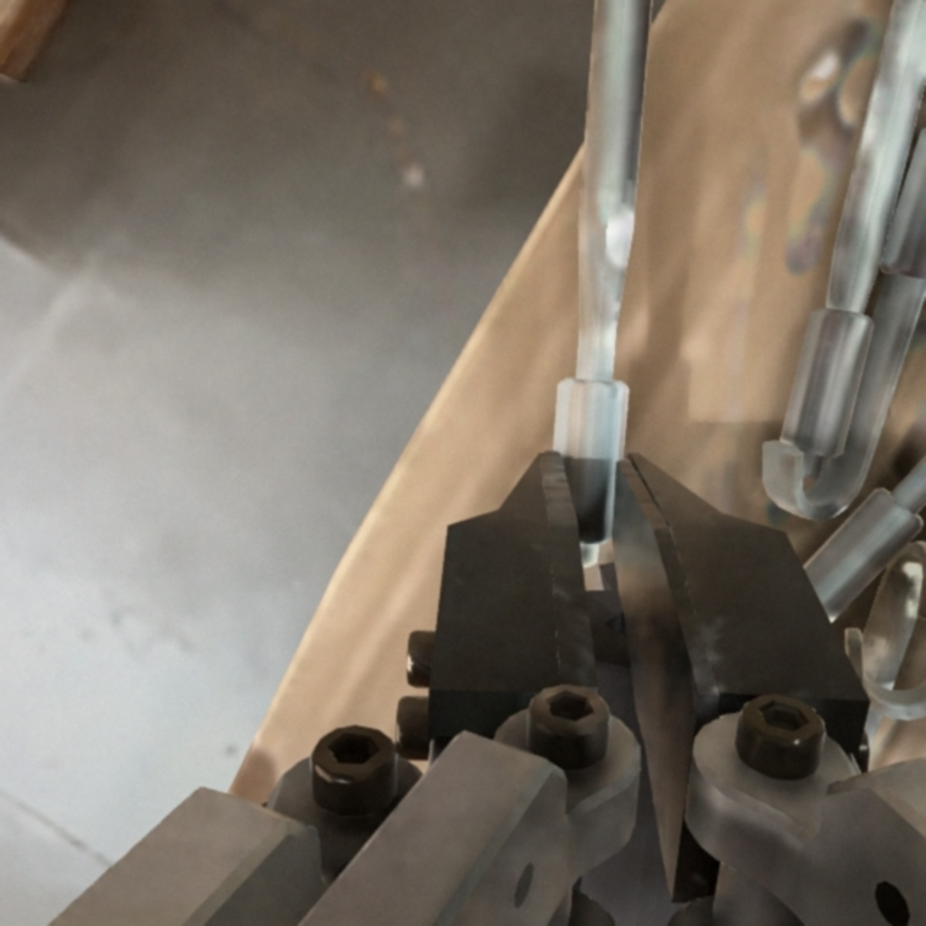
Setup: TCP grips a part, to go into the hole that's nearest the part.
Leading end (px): (579, 564)
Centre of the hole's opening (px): (651, 627)
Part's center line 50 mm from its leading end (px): (611, 157)
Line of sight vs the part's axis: 76 degrees
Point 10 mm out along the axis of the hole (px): (660, 549)
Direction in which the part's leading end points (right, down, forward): [-0.06, 0.99, 0.15]
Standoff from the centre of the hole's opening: 5.8 mm
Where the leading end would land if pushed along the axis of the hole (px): (575, 608)
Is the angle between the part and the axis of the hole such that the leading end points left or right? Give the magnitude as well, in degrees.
Right, 1 degree
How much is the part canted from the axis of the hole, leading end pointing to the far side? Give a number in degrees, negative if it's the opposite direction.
-1
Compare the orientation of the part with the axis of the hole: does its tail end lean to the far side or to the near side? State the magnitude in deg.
Far side, 1 degree
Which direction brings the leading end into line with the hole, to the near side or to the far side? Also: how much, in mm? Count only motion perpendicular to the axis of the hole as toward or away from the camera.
Near side, 3.7 mm
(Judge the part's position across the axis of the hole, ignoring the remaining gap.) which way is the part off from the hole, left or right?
left
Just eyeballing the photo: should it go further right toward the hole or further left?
It should go further right.
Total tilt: 2 degrees
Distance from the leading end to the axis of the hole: 10.3 mm
